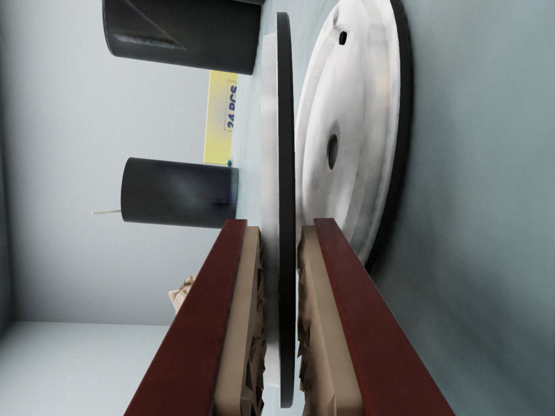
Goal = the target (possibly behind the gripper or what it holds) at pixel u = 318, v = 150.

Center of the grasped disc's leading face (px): (287,209)
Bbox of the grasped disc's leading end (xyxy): [284, 12, 296, 407]
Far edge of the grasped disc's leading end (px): (284,197)
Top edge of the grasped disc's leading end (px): (286,26)
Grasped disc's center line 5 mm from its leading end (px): (268,209)
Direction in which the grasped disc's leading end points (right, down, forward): [1.00, -0.01, 0.00]
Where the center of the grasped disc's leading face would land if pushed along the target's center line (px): (327,212)
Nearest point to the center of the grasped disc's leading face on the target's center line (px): (283,146)
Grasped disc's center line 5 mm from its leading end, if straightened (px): (269,208)

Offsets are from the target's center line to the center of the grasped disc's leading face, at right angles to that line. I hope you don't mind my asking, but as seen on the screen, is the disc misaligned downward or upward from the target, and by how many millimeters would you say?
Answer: Downward, 17.5 mm

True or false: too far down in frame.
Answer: True

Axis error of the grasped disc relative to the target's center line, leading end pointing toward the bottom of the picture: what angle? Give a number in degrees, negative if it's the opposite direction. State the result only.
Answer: -6.1

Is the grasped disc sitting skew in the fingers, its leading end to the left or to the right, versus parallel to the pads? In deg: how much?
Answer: Right, 89.8°

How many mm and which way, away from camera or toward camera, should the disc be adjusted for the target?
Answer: 16.4 mm away from the camera.

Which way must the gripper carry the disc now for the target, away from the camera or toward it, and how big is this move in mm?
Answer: Away from the camera, 16.4 mm.

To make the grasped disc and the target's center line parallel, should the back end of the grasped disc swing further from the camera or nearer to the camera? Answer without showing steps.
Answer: Nearer

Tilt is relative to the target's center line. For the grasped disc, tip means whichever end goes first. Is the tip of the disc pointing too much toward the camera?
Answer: Yes
